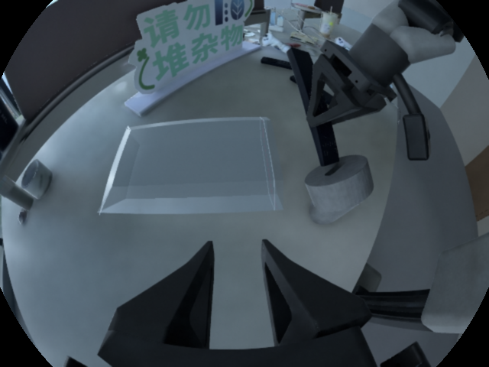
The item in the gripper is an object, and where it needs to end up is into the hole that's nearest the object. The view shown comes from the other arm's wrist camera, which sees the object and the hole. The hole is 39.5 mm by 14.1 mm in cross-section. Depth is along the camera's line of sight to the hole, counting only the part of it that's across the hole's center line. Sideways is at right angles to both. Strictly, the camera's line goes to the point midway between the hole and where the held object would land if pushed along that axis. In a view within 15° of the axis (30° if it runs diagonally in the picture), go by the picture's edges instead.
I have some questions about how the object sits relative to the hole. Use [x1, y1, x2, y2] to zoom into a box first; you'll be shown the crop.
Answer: [270, 50, 430, 210]
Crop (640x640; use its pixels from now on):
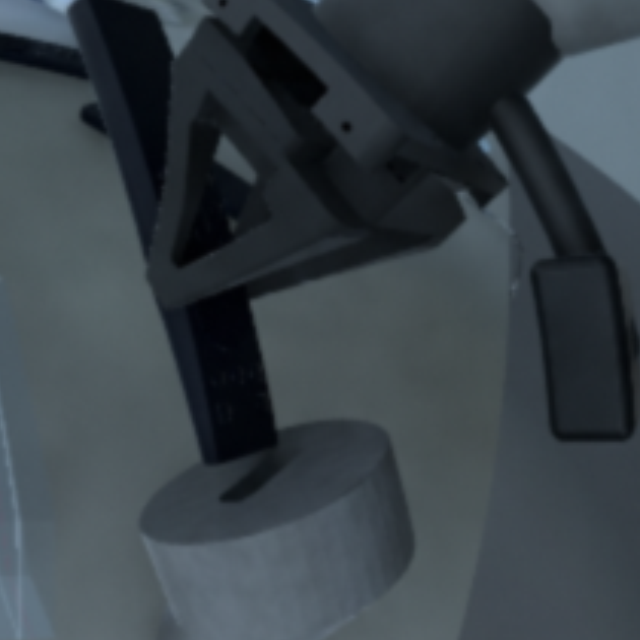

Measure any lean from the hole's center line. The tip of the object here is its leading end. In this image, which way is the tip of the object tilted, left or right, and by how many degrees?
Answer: Left, 10 degrees

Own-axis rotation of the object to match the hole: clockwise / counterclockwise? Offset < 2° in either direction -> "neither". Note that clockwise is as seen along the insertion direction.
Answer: Clockwise

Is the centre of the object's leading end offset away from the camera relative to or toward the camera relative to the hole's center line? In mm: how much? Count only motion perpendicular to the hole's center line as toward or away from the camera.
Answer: Can't tell exactly from this view: somewhere between 5 mm toward and 9 mm away. I'd look again from closer, or from another side.

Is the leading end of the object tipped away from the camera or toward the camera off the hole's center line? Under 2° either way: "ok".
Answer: Toward

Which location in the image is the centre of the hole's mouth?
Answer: (261,474)

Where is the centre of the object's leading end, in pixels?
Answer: (240,456)

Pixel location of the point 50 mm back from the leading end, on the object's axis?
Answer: (209,311)

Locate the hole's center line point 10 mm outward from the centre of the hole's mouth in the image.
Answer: (251,447)

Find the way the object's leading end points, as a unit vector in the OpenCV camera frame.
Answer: [0.22, 0.97, 0.10]

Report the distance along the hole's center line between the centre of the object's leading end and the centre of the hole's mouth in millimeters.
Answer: 6 mm

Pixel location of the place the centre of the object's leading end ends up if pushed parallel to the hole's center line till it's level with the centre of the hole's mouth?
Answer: (247,473)

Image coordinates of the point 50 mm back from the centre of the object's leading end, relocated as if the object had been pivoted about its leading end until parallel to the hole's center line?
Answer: (185,318)
